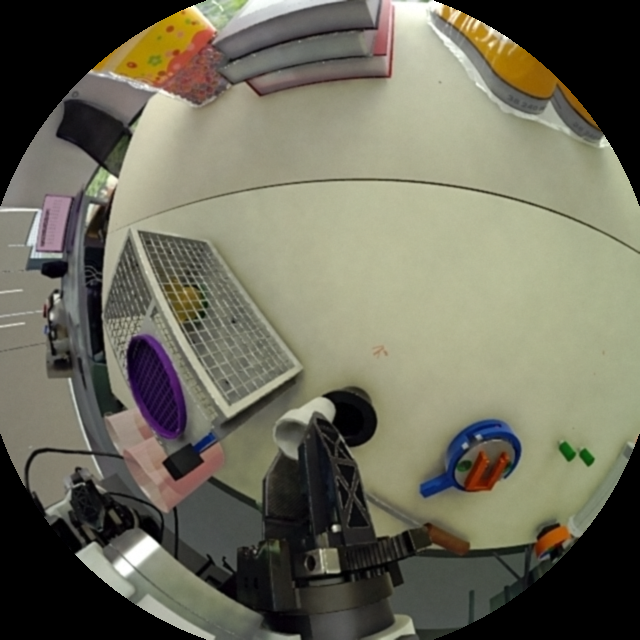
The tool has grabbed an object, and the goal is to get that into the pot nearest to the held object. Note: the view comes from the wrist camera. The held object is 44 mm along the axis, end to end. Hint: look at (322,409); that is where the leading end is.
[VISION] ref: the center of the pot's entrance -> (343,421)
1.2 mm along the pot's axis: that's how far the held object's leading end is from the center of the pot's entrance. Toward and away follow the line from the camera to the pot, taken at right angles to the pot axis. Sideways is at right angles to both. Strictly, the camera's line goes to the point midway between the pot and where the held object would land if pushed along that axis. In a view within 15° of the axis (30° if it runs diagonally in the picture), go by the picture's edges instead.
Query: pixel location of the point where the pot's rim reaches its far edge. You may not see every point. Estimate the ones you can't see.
(334,434)
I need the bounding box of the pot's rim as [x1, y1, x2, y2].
[324, 402, 363, 437]
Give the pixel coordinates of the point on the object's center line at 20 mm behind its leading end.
(312,422)
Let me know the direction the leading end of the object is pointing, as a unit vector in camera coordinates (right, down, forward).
[0.36, -0.12, 0.92]
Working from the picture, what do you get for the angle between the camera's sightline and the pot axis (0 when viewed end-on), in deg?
34°
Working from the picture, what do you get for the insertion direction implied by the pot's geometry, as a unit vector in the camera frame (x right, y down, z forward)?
[0.35, -0.10, 0.93]
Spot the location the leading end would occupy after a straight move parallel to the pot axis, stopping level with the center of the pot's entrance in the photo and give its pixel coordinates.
(323,408)
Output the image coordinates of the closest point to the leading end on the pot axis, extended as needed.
(343,421)
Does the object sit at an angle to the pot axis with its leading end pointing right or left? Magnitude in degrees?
0°
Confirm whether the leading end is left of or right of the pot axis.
left
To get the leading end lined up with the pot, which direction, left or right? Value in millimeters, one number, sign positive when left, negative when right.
-17.9
